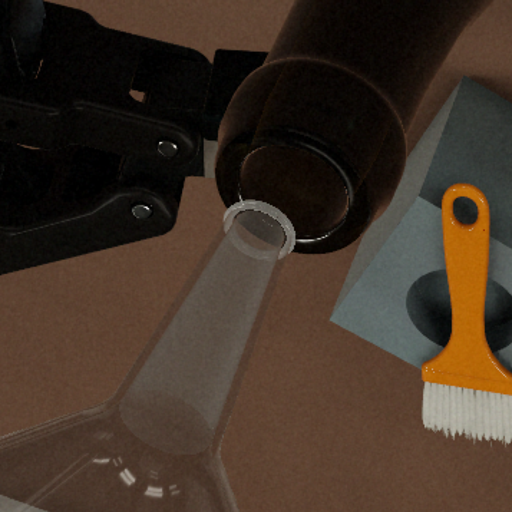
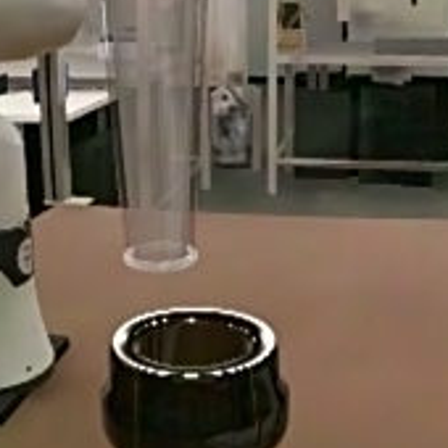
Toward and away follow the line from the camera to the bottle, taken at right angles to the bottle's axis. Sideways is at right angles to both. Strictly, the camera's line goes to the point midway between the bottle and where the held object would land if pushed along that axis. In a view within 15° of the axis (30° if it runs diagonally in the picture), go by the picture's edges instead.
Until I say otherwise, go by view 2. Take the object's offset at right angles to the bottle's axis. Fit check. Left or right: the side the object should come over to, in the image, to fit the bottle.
Right
